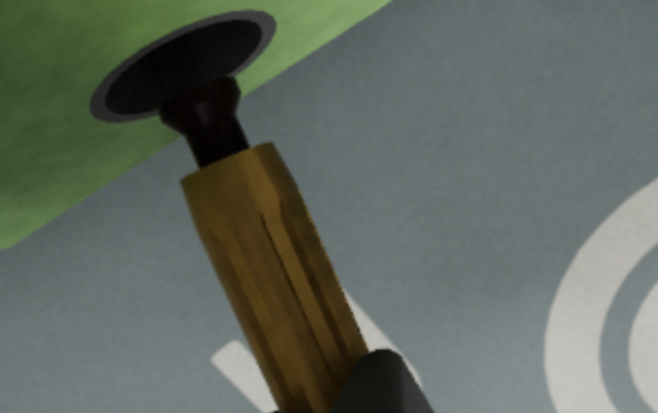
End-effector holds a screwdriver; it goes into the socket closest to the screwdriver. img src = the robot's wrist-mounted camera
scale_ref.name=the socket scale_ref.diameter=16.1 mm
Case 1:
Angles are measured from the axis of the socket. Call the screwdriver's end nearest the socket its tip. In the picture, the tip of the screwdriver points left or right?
right
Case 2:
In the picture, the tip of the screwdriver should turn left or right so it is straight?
left
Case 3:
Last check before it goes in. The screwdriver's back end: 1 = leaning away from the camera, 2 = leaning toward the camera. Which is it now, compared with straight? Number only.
1
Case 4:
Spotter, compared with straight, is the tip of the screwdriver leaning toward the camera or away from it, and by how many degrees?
Toward the camera, 9°
